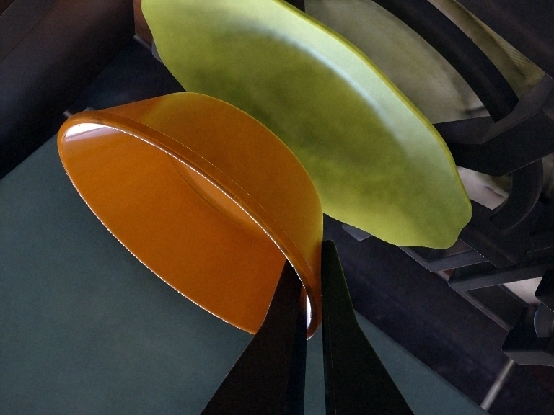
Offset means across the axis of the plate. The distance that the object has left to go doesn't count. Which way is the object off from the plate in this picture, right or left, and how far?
Left, 4 mm
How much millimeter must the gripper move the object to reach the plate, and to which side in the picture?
4 mm to the right
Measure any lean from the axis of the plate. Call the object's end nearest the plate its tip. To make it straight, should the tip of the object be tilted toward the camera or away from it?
The tip should be tilted 11° toward the camera.
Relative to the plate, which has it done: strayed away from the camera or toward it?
away
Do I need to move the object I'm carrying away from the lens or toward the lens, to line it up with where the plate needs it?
I need to move it toward the lens.
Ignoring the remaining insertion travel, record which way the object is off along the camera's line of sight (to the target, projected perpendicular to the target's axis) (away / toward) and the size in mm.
Away, 11 mm
